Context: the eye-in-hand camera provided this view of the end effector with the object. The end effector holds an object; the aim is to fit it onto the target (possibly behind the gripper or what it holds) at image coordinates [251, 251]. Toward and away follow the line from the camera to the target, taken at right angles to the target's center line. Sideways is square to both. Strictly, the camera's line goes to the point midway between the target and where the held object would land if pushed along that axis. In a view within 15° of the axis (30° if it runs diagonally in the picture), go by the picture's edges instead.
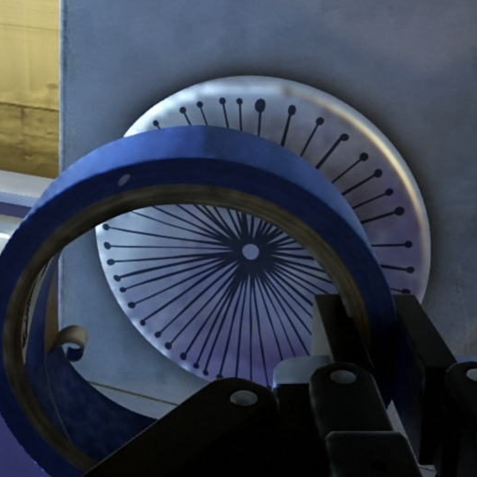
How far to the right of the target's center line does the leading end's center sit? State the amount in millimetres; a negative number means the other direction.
-5.7
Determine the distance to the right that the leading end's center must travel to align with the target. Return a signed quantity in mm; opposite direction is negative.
5.7
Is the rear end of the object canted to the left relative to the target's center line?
no
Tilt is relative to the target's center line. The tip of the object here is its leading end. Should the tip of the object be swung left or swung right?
It should be swung right.
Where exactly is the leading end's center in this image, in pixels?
(195, 304)
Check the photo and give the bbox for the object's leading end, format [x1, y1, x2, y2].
[12, 126, 376, 449]
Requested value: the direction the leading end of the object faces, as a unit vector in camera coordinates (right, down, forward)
[-0.02, -0.34, 0.94]
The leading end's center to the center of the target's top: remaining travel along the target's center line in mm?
34.9 mm
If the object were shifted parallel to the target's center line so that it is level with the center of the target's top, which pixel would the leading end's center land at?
(231, 248)
